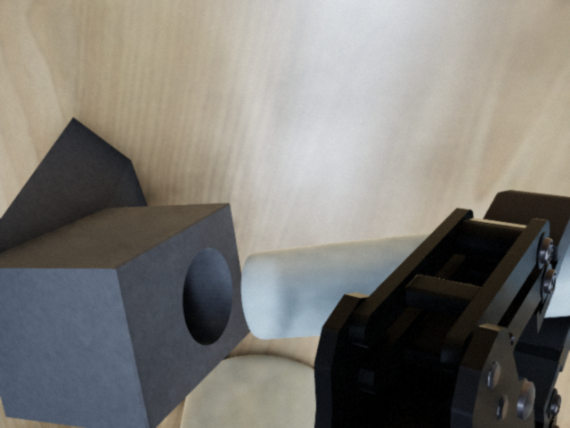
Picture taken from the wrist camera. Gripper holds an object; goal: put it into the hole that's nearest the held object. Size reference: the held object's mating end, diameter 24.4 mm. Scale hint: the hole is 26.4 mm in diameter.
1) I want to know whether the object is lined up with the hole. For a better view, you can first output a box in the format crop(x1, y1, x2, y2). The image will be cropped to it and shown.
crop(140, 128, 440, 428)
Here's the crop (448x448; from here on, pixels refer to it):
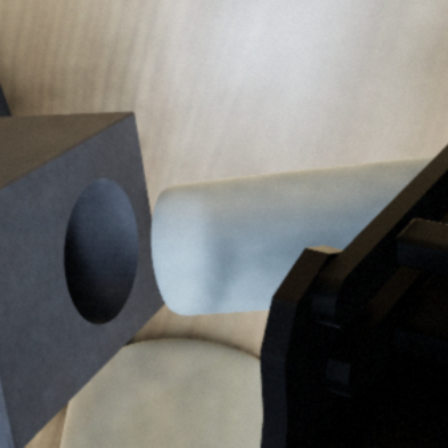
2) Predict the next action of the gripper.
Swing the object's back end 6 deg toward the bottom of the picture and 7 deg nearer to the camera, pivoting on its leading end. Move the object 8 mm nearer to the camera. Then guide it straight in.
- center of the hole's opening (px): [103, 251]
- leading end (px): [171, 250]
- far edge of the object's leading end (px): [191, 251]
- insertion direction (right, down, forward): [-0.91, 0.03, 0.41]
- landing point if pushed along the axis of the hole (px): [126, 249]
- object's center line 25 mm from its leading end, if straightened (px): [297, 253]
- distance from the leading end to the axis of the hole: 8 mm
